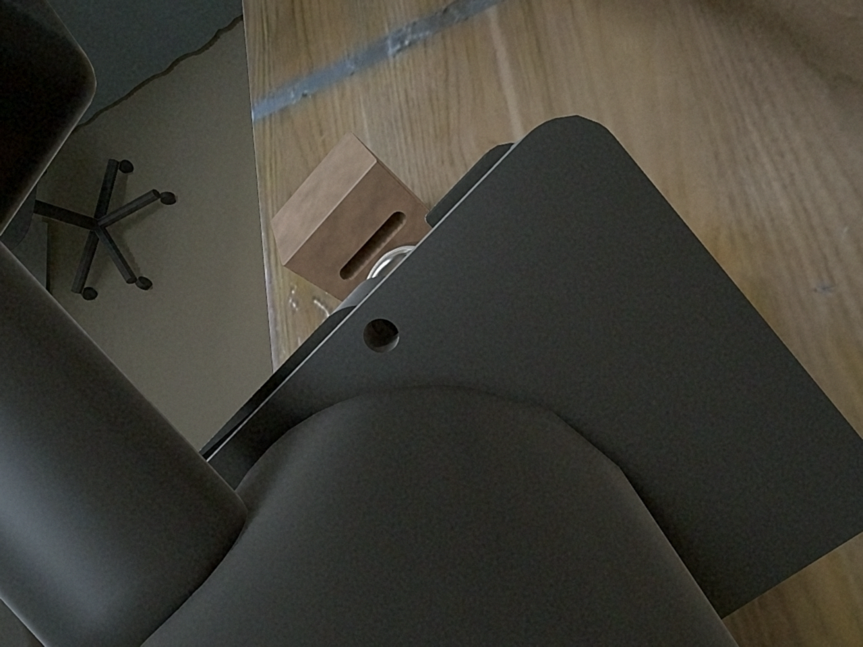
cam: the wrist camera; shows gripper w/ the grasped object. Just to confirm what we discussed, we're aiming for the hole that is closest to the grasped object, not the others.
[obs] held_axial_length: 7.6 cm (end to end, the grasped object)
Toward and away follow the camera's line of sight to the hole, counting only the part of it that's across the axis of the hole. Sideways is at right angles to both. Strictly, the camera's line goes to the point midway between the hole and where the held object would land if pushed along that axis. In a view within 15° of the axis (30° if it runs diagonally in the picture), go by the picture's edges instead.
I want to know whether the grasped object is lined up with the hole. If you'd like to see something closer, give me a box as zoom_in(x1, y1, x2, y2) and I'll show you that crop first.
zoom_in(290, 170, 430, 310)
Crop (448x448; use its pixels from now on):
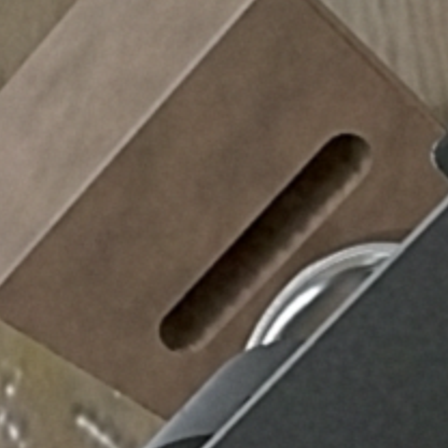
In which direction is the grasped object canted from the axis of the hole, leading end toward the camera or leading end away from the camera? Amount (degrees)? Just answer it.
toward, 8.1°
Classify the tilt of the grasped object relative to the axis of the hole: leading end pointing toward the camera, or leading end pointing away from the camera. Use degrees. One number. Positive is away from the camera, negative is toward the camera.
-8.1
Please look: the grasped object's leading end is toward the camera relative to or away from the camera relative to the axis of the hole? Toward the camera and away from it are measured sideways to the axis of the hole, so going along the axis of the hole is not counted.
toward
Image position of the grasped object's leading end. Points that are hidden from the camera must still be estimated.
(300, 285)
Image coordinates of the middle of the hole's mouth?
(264, 246)
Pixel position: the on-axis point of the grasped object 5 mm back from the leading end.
(314, 306)
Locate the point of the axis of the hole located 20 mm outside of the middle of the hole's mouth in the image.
(306, 314)
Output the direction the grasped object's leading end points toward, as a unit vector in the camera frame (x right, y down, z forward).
[-0.44, -0.67, 0.60]
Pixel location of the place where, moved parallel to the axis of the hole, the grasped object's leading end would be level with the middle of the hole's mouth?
(260, 220)
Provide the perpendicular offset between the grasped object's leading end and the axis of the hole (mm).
4.4 mm
